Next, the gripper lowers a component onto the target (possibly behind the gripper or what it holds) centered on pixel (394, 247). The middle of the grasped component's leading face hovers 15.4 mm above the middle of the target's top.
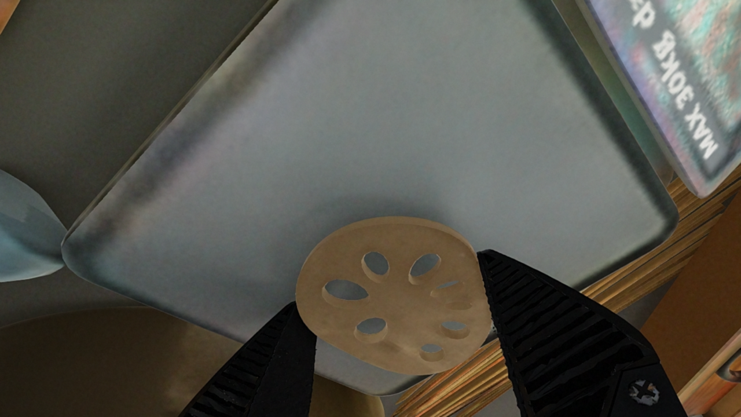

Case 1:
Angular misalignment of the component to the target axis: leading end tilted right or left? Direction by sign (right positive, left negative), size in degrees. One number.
8

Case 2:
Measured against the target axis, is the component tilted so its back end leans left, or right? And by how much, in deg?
left, 8 degrees

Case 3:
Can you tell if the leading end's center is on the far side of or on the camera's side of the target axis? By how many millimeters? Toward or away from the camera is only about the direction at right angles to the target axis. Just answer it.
far side, 9.4 mm

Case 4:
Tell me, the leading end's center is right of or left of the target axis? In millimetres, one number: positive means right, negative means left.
-2.1

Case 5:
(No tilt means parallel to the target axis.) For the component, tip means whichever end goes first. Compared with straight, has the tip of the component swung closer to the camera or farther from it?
farther

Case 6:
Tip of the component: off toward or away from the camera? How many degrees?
Away, 6°
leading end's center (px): (400, 301)
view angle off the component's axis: 46 degrees
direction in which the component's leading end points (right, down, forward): [0.05, -0.55, 0.83]
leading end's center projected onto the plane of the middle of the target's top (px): (393, 267)
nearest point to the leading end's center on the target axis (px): (402, 281)
